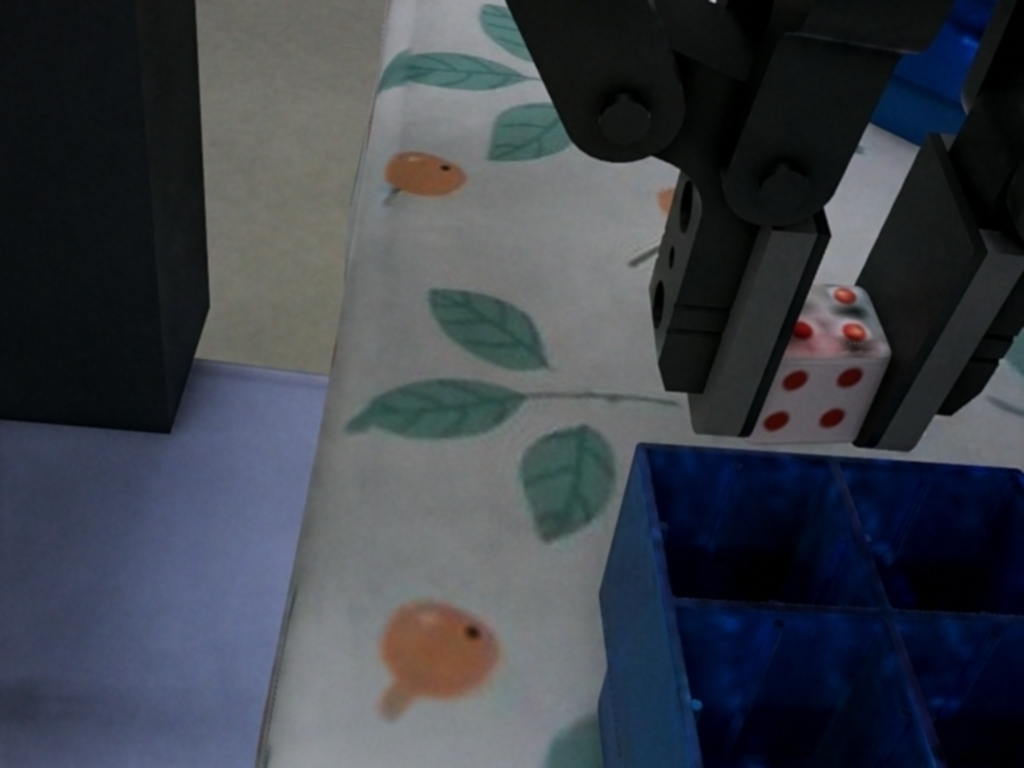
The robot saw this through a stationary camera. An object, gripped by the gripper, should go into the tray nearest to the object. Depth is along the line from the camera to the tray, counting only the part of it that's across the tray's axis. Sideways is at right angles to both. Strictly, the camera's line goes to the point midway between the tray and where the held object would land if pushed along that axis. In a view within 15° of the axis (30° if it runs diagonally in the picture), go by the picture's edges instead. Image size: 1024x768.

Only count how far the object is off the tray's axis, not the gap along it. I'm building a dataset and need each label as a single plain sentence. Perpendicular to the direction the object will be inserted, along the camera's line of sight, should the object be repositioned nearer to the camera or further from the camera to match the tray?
It should be repositioned nearer to the camera.
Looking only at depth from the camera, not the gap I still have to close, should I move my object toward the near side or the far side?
Toward the near side.
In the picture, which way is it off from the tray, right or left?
left
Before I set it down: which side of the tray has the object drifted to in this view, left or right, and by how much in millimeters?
Left, 1.3 millimeters
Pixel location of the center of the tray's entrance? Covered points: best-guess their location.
[757, 523]
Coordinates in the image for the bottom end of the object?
[787, 410]
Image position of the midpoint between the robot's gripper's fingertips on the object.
[803, 357]
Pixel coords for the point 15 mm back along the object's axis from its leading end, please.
[819, 324]
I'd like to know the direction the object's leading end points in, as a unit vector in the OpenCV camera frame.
[-0.13, 0.75, 0.65]
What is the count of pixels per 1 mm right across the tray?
7.2
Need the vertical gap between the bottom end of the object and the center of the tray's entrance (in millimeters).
17.8 mm
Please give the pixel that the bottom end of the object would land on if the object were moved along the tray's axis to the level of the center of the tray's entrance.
[755, 501]
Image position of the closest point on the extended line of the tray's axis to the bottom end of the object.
[790, 432]
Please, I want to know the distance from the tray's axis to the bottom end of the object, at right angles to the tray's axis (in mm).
4.5 mm
